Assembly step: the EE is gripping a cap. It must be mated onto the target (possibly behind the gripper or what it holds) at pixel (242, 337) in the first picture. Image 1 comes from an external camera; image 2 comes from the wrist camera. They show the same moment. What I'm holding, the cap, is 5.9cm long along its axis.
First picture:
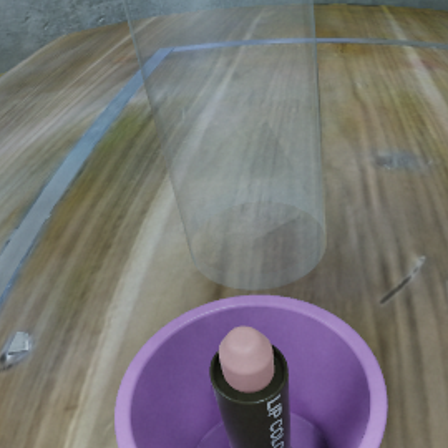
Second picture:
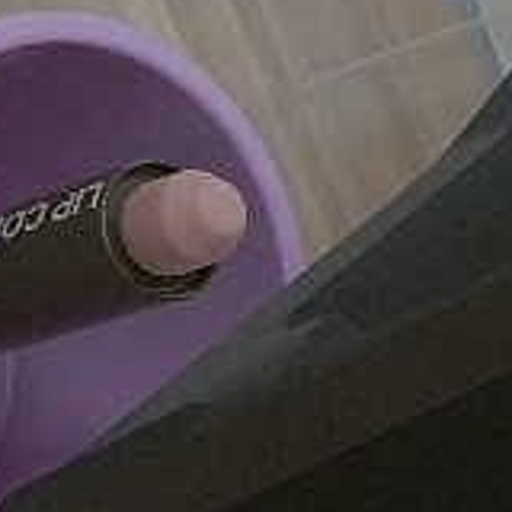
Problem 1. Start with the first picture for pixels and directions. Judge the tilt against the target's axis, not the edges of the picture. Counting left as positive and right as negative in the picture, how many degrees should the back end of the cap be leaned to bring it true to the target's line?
-2.4°
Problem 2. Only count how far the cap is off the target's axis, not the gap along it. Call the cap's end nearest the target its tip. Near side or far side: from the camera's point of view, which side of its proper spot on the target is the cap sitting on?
Near side
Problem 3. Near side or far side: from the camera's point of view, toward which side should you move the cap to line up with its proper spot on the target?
Far side
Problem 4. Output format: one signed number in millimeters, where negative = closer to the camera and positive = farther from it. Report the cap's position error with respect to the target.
-1
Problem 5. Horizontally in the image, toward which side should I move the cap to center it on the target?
The left.
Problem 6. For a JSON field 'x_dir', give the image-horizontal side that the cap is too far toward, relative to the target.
right
